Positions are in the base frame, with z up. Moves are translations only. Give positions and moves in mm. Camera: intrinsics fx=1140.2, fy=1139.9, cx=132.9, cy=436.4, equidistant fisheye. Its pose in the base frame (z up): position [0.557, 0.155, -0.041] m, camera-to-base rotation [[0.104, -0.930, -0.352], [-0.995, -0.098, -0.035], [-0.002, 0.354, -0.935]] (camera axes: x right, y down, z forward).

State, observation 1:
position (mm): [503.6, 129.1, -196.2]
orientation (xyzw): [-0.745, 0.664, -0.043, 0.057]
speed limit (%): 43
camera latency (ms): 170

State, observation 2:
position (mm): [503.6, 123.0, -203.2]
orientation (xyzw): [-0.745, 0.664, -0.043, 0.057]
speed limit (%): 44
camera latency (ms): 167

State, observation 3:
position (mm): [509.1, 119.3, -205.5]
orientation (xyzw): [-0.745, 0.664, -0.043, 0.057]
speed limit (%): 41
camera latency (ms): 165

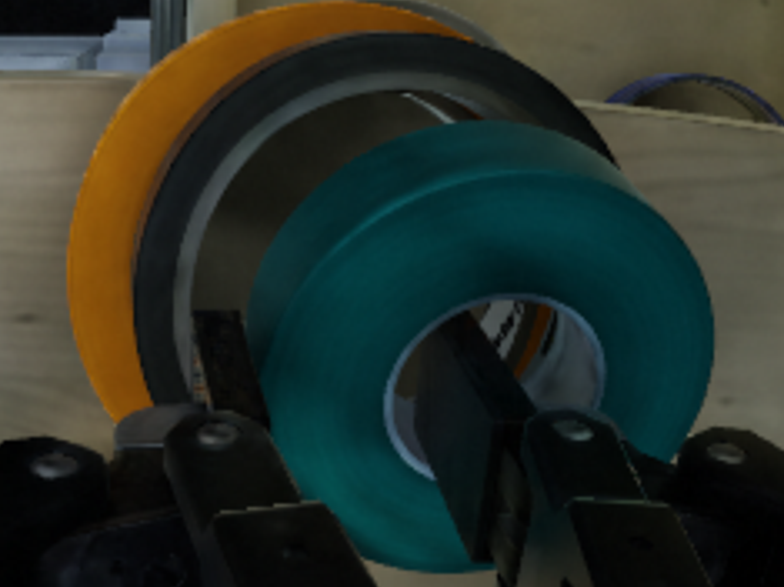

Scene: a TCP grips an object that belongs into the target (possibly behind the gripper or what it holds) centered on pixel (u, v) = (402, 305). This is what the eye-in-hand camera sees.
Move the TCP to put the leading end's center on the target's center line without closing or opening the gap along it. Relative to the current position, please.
[-0.9, 7.1, 0.0]
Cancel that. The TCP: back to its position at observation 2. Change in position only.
[-5.5, 3.7, 2.3]
